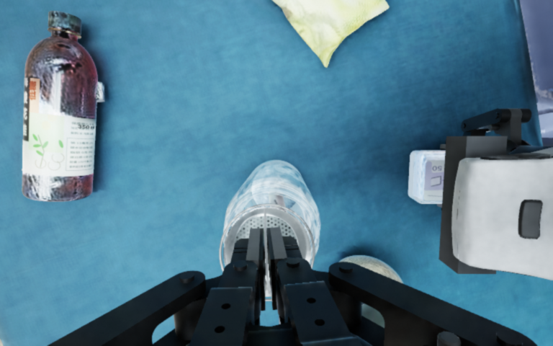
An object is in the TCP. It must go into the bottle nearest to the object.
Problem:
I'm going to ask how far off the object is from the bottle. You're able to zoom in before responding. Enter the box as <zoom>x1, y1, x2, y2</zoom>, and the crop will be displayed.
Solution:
<zoom>170, 150, 340, 320</zoom>
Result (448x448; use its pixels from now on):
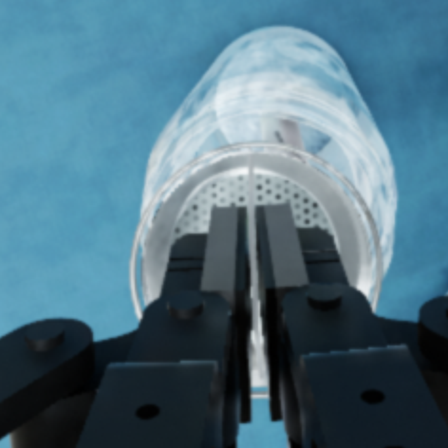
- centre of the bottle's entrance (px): (267, 231)
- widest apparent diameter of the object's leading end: 207 px
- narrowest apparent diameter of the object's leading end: 201 px
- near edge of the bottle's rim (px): (279, 117)
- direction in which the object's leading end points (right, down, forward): [-0.10, 0.07, 0.99]
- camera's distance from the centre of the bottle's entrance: 19.6 cm
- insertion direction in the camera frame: [0.01, -0.12, 0.99]
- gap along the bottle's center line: 12.8 mm
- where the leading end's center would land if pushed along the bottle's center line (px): (256, 237)
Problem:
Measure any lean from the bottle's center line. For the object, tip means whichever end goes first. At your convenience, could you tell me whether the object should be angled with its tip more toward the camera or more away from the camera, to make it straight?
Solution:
Toward
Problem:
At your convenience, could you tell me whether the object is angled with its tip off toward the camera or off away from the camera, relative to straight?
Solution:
Away
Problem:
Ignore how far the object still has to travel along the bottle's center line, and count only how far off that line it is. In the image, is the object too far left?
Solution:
Yes
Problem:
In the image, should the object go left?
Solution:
No
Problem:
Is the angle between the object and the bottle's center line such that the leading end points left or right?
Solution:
left
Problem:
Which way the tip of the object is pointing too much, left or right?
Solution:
It points too much to the left.
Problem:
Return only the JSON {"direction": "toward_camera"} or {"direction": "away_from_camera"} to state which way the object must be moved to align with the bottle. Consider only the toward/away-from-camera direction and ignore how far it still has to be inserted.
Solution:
{"direction": "toward_camera"}
